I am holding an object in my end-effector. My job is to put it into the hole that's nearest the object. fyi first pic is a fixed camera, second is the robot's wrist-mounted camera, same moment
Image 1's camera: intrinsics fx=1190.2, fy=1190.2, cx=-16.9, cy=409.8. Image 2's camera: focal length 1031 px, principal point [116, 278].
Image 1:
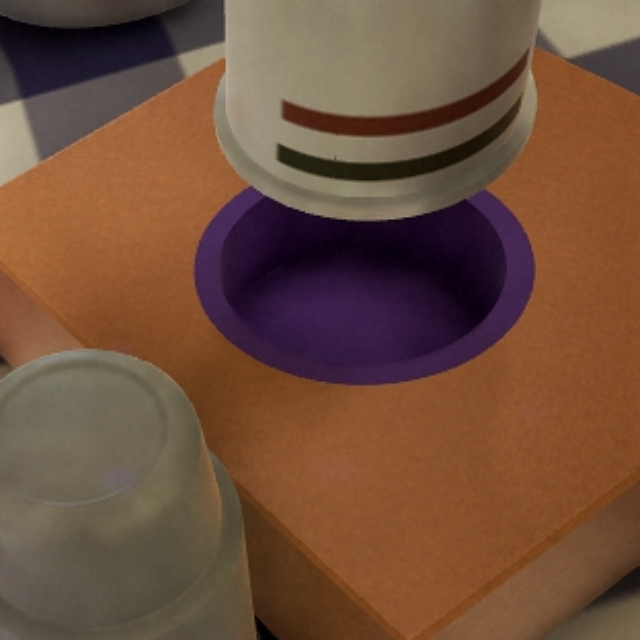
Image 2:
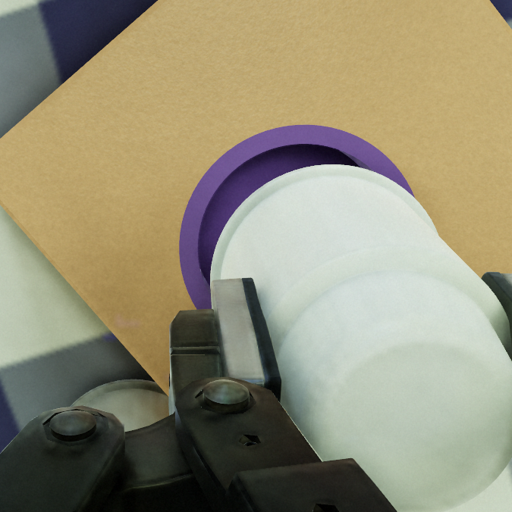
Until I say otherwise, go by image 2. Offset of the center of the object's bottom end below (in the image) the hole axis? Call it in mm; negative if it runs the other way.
1
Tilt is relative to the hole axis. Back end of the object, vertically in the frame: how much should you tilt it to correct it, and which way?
4.9°, up
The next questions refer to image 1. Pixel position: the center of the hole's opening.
[358, 261]
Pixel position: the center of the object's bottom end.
[368, 113]
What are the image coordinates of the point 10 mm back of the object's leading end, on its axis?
[373, 60]
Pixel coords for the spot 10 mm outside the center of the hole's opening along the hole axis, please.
[360, 216]
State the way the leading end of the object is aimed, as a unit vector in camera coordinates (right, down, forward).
[0.20, 0.56, 0.80]
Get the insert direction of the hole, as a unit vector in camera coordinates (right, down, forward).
[0.19, 0.63, 0.75]
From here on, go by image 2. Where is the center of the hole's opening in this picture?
[300, 247]
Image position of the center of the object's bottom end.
[324, 276]
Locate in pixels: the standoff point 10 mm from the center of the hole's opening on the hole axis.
[307, 254]
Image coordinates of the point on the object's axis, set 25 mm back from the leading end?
[349, 317]
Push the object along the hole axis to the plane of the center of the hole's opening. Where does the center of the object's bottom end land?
[301, 249]
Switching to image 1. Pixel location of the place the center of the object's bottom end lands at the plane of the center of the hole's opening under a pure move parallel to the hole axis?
[359, 263]
